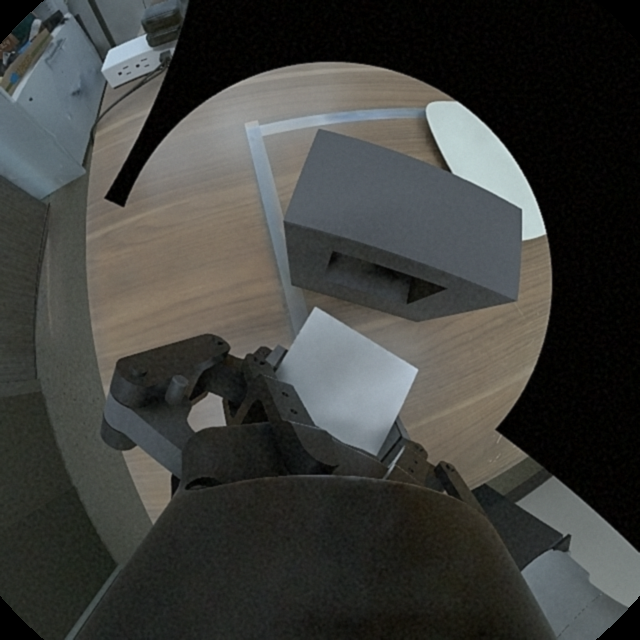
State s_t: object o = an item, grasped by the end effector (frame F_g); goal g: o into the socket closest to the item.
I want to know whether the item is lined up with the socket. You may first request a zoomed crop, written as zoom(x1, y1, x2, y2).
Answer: zoom(270, 200, 560, 490)
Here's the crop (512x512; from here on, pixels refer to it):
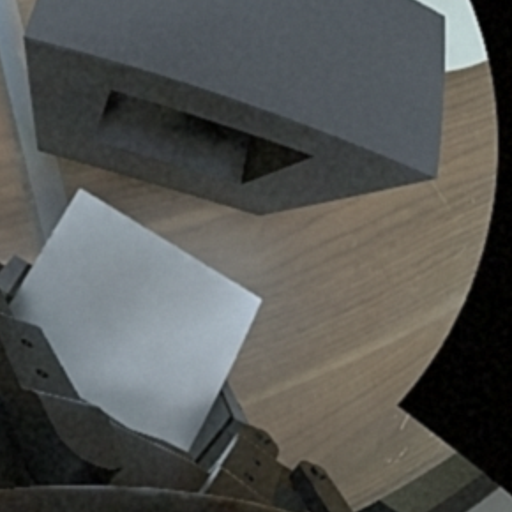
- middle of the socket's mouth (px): (189, 146)
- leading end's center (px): (143, 262)
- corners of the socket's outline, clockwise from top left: (110, 89), (314, 156), (240, 185), (92, 140)
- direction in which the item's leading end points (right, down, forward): [0.48, -0.82, 0.30]
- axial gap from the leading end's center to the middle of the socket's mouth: 4.38 cm
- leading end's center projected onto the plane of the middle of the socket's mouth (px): (174, 145)
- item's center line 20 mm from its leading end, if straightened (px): (128, 316)

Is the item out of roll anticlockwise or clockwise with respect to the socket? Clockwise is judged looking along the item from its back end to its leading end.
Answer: clockwise

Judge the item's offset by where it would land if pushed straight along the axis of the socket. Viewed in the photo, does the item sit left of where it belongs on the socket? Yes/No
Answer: Yes

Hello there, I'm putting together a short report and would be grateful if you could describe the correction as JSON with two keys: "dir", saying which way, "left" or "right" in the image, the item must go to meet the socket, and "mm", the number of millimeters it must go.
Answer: {"dir": "right", "mm": 5.4}

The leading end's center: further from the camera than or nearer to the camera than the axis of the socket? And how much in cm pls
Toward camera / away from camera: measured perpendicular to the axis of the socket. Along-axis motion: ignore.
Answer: Can't tell exactly from this view: somewhere between 0.10 cm nearer and 0.90 cm further. I'd look again from closer, or from another side.

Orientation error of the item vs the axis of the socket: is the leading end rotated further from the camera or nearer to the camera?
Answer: further

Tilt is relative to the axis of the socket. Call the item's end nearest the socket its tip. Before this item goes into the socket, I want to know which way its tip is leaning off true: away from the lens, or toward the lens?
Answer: Away from the lens

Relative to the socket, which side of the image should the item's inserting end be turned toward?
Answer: Left

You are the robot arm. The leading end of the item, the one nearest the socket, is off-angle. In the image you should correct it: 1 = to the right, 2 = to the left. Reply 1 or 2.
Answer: 2
